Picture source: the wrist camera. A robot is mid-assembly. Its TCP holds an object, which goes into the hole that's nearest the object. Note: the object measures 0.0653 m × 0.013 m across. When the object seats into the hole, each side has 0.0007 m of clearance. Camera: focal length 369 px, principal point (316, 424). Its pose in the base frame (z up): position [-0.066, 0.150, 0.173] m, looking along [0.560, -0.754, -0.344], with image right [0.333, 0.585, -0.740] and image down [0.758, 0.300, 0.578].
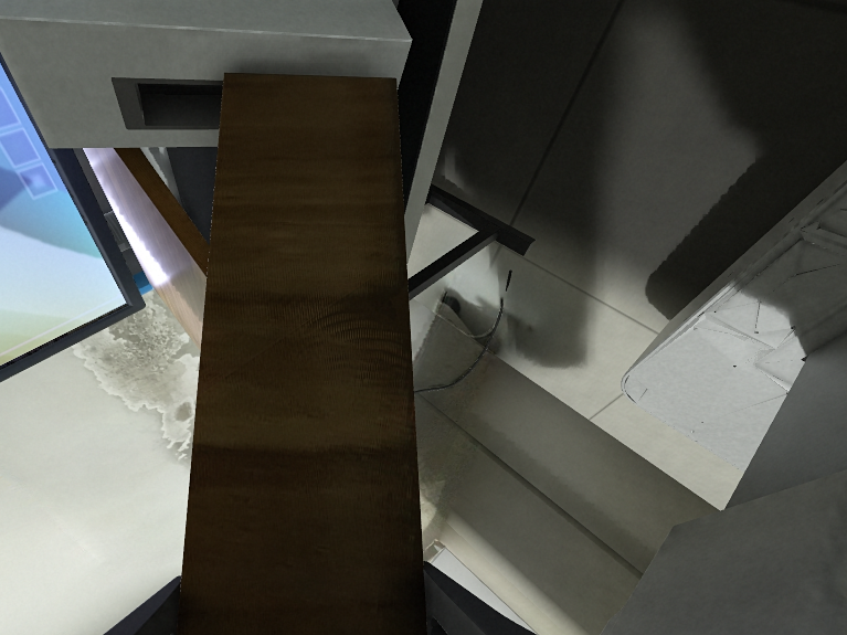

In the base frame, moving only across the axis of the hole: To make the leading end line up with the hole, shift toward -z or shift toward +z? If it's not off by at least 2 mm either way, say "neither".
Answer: +z

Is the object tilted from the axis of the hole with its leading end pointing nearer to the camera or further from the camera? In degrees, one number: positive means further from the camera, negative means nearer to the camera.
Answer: -2

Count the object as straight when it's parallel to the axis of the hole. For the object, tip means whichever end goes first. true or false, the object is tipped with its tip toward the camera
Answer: true

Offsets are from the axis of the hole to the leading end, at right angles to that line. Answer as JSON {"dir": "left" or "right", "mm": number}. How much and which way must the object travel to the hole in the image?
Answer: {"dir": "left", "mm": 33.7}

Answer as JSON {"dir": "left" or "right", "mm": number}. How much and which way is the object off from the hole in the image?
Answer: {"dir": "right", "mm": 33.7}

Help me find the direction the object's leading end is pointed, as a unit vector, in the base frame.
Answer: [-0.61, -0.46, -0.65]

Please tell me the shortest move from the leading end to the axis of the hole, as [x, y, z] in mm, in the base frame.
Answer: [-1.9, -18.3, 28.3]

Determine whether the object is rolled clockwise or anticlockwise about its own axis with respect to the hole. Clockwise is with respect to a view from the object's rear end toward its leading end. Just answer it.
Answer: anticlockwise

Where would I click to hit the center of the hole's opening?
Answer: (226, 106)

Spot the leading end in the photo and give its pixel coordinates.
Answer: (310, 93)

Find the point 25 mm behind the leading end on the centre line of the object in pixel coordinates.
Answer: (309, 144)

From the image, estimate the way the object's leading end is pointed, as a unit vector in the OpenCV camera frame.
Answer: [0.01, -0.97, 0.23]

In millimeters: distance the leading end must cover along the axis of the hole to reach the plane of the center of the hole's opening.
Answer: 10.3 mm

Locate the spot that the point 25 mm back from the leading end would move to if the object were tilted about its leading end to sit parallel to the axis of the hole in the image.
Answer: (326, 137)

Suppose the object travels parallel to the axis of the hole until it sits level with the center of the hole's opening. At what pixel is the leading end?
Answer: (304, 76)

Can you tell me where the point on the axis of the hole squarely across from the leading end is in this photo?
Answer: (230, 123)
